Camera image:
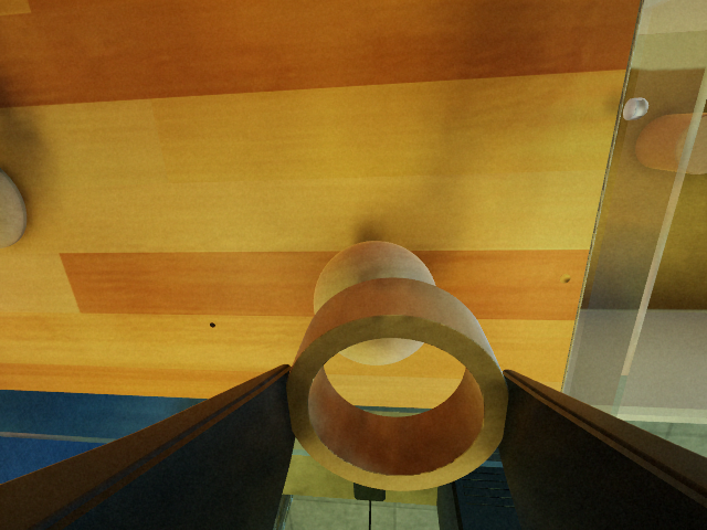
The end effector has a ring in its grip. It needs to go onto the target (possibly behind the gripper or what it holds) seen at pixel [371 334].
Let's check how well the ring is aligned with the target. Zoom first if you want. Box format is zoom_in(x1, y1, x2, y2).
zoom_in(270, 180, 590, 500)
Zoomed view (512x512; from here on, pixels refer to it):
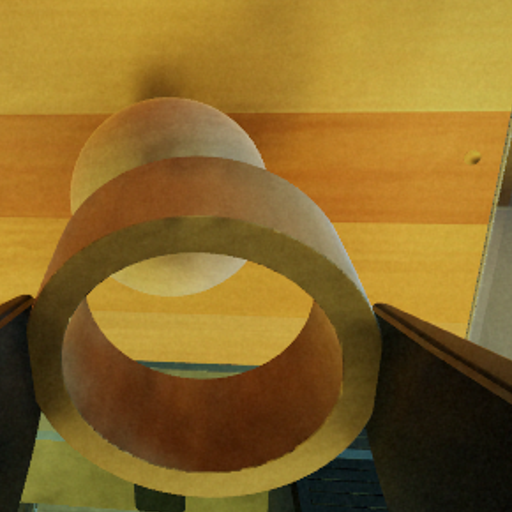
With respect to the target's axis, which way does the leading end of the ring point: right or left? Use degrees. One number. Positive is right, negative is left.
-1
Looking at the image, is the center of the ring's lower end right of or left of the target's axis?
Right
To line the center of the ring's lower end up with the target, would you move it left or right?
Left
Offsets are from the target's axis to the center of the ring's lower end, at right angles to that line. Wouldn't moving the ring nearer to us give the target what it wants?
No
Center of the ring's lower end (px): [197, 290]
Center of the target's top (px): [162, 247]
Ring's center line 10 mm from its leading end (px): [198, 339]
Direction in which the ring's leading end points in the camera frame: [0.09, -0.36, 0.93]
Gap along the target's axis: 0.0185 m
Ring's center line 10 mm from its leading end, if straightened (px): [196, 339]
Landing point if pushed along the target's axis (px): [197, 223]
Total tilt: 1°
